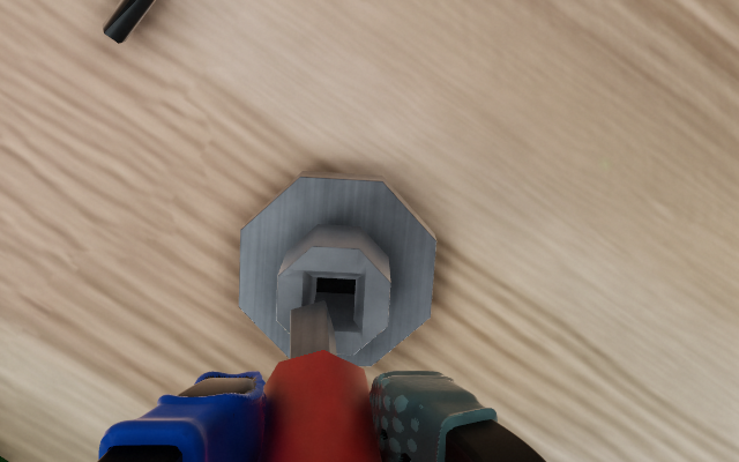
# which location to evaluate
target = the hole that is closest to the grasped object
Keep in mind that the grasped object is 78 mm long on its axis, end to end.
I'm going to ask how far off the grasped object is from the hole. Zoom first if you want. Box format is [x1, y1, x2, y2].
[220, 230, 400, 410]
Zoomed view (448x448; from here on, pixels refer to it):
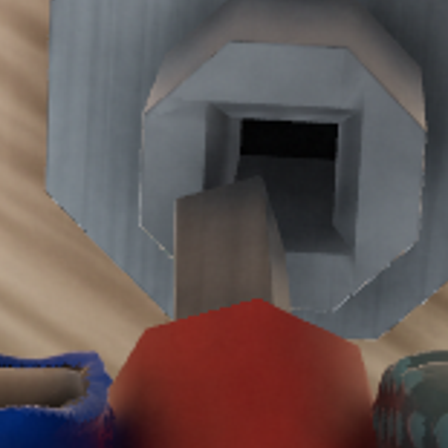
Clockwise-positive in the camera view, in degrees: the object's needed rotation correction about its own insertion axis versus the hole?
18°
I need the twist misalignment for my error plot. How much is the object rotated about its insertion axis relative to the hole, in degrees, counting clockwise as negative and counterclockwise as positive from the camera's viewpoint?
18°
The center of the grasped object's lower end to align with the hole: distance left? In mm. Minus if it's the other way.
-3.8
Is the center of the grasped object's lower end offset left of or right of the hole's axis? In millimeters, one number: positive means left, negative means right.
3.8
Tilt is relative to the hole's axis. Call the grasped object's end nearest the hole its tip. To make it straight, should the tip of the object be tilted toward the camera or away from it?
The tip should be tilted 4° away from the camera.
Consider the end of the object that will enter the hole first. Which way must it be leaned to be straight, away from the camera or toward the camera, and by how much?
Away from the camera, 4°
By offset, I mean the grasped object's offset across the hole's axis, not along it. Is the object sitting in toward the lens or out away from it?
out
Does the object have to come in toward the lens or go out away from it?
in
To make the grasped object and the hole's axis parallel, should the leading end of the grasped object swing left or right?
Right
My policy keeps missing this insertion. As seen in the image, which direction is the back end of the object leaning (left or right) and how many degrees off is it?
Right, 6 degrees
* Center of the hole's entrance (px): (281, 178)
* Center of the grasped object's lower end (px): (229, 216)
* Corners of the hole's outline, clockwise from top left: (213, 107), (356, 115), (348, 248), (207, 241)
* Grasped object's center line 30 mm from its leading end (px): (238, 394)
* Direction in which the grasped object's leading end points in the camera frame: [-0.09, -0.33, 0.94]
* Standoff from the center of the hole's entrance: 1.0 mm
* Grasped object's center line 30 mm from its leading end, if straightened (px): (200, 359)
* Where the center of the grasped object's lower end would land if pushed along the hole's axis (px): (230, 212)
